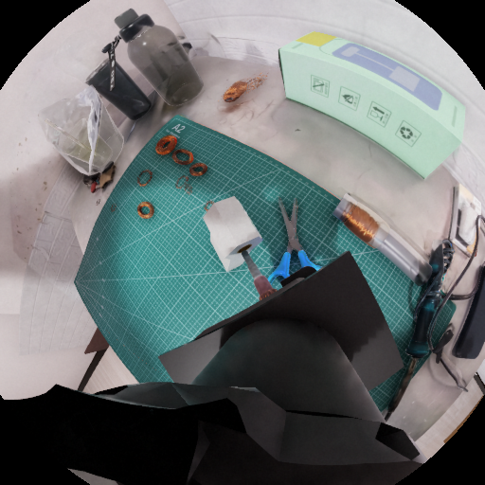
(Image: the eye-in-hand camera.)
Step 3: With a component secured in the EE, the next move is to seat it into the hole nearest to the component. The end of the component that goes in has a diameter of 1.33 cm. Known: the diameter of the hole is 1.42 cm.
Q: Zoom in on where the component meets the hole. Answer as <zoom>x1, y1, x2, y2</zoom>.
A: <zoom>200, 210, 300, 310</zoom>
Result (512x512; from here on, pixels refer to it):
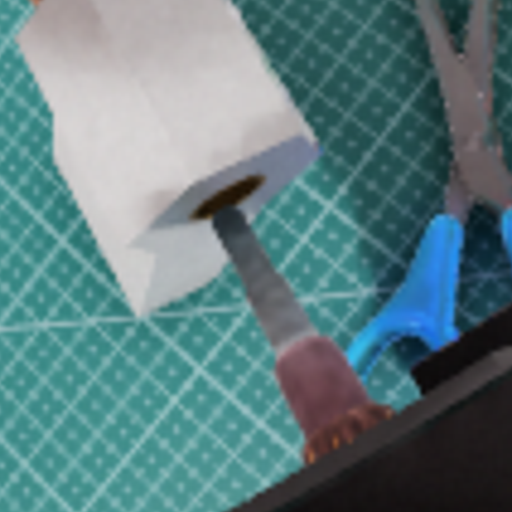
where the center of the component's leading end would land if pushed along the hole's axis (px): [219, 204]
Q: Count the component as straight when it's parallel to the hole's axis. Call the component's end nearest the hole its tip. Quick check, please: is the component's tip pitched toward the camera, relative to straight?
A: No
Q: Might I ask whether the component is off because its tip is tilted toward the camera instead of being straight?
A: No
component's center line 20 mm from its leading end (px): [272, 301]
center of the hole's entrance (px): [228, 198]
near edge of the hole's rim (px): [223, 190]
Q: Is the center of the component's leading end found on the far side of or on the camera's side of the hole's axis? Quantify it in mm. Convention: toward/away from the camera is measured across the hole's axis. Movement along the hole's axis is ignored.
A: Unclear from this view: somewhere between 13 mm to the camera's side and 3 mm to the far side. I'd look again from closer, or from another side.
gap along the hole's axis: 2 mm
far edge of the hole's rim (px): [232, 206]
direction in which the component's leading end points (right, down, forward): [-0.44, -0.78, 0.45]
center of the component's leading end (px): [223, 212]
